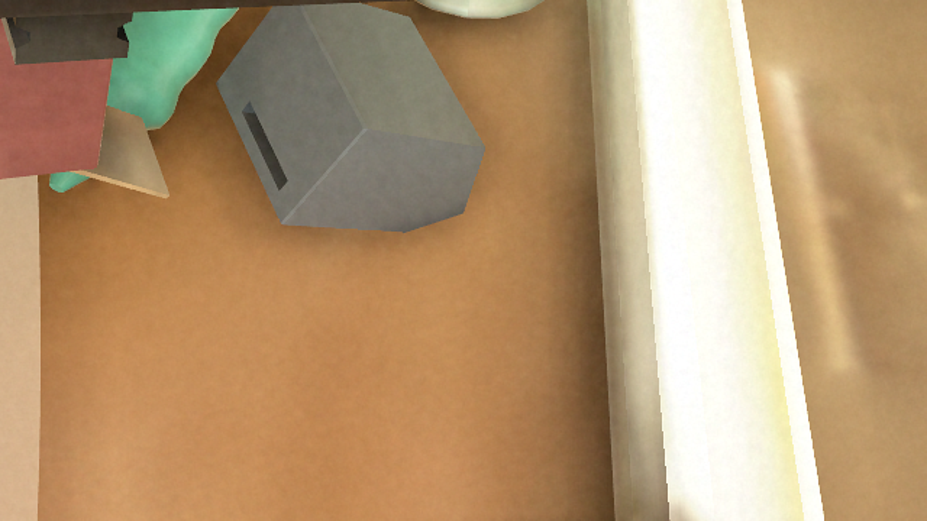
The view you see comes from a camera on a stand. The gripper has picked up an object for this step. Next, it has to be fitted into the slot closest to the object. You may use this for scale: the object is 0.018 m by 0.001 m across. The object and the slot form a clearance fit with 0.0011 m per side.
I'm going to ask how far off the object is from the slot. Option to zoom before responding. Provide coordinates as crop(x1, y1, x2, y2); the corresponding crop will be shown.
crop(80, 0, 360, 280)
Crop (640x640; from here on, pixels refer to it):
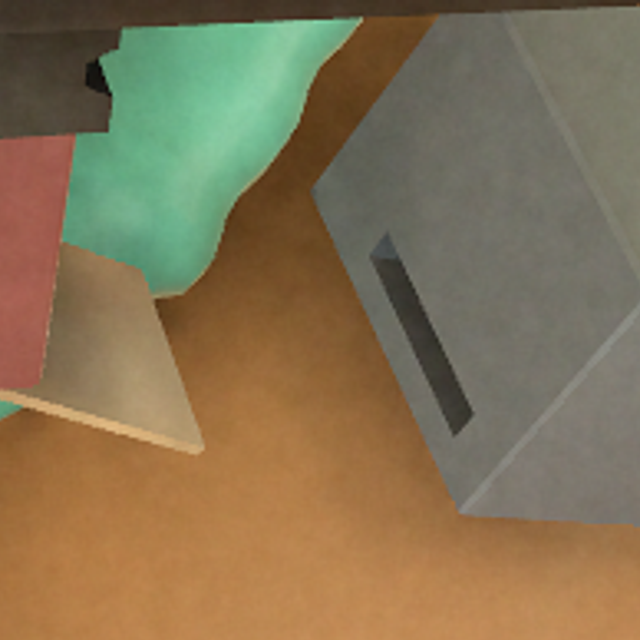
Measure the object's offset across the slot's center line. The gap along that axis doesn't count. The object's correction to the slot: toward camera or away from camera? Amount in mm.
Toward camera, 2 mm.
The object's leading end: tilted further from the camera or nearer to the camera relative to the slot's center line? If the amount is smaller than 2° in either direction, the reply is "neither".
further
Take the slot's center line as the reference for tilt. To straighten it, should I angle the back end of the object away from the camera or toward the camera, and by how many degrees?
Away from the camera, 6 degrees
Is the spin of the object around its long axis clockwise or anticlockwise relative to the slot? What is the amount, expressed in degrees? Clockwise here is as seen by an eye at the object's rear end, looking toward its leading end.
1° clockwise
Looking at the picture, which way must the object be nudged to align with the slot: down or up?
Up
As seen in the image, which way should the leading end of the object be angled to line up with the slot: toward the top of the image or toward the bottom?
top
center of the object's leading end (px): (169, 360)
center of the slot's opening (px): (420, 333)
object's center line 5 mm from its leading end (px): (117, 344)
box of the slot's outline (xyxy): [368, 231, 474, 438]
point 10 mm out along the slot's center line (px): (322, 320)
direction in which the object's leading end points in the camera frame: [0.54, 0.17, 0.82]
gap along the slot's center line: 2.3 cm
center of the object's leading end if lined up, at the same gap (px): (187, 302)
